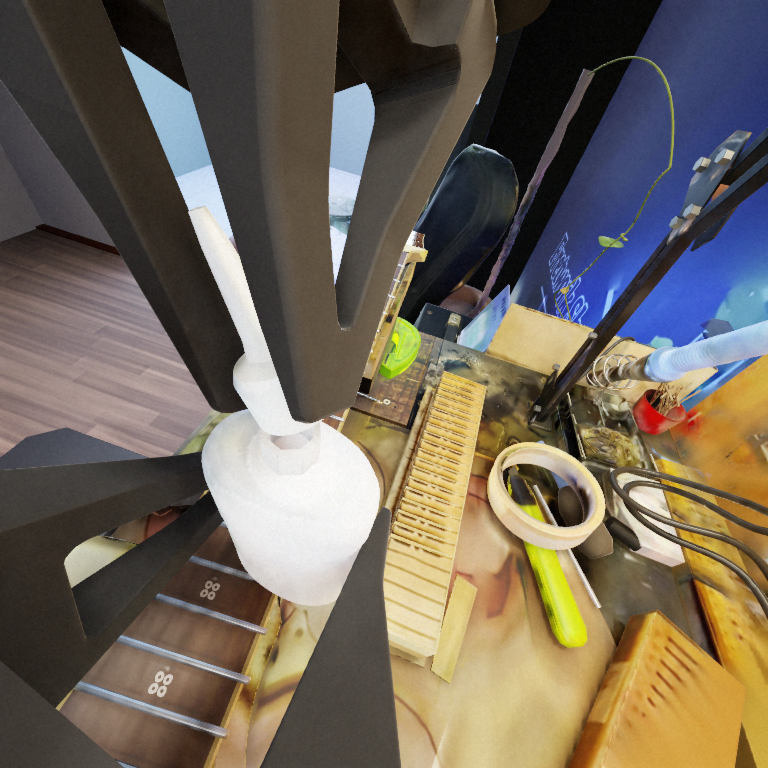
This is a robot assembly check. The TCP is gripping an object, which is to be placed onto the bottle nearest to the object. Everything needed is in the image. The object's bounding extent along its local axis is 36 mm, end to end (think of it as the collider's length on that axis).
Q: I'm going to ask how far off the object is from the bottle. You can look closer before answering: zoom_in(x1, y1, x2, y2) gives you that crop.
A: zoom_in(170, 150, 580, 560)
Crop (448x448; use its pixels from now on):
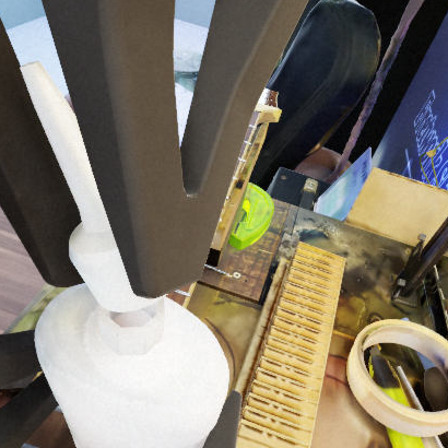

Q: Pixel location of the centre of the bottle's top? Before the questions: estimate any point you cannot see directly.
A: (132, 306)

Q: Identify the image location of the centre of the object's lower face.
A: (140, 277)

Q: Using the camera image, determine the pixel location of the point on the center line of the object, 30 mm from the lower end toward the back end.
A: (52, 108)

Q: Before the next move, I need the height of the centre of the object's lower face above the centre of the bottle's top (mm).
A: 6.0 mm

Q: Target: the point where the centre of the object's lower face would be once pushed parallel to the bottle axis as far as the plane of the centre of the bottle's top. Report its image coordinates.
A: (140, 297)

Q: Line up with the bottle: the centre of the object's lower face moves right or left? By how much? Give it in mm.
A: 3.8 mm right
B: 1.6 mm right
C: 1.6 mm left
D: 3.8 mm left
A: C

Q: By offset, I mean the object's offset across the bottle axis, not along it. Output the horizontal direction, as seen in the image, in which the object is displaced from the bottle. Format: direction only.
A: right

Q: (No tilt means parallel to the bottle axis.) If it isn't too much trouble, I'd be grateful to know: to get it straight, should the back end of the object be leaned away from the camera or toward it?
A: Toward

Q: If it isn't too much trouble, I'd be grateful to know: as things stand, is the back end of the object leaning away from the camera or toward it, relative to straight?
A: Away

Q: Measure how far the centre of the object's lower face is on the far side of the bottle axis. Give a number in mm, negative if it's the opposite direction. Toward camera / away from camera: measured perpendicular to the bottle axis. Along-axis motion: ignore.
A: 2.1

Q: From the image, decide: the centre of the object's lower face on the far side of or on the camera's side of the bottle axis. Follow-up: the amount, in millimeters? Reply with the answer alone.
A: Far side, 2.1 mm

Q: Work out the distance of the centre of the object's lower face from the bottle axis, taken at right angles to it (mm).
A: 2.6 mm
